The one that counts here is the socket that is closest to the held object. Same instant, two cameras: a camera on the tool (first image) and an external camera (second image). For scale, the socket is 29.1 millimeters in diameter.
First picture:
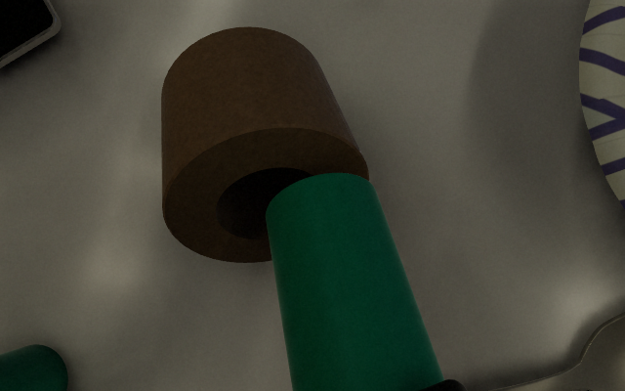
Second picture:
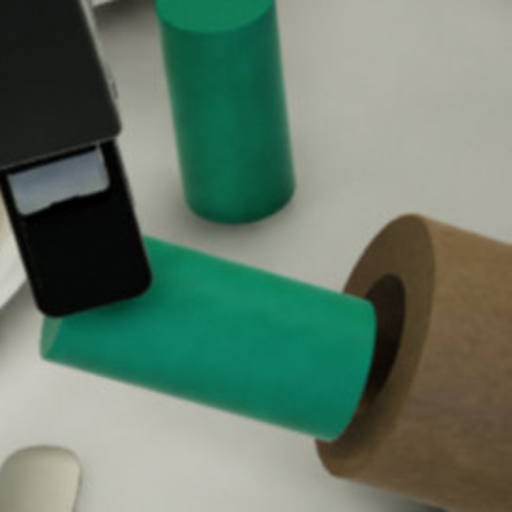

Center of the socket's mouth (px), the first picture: (272, 207)
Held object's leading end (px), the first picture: (321, 207)
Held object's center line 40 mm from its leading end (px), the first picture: (365, 377)
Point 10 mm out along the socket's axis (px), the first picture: (279, 237)
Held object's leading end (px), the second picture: (349, 371)
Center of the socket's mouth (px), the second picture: (371, 343)
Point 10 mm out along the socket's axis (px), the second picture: (325, 329)
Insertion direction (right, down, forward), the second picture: [0.93, 0.29, 0.22]
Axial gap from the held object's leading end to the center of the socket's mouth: 6.8 mm
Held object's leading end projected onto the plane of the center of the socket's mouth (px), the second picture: (381, 381)
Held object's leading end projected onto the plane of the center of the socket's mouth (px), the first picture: (314, 187)
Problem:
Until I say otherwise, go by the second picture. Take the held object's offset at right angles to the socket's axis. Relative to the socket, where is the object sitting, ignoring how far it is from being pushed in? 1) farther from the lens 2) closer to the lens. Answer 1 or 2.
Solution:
2
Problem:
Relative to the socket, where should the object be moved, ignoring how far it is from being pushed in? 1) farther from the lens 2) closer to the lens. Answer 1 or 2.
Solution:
1
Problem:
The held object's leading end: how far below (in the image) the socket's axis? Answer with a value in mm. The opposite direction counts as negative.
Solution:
6.4
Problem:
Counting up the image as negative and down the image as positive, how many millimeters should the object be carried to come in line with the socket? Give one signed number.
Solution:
-6.4 mm
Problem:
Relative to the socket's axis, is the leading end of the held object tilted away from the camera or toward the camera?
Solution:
Toward
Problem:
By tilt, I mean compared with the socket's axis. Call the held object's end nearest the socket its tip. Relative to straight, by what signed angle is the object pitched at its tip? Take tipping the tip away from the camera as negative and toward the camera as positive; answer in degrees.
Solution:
+5°
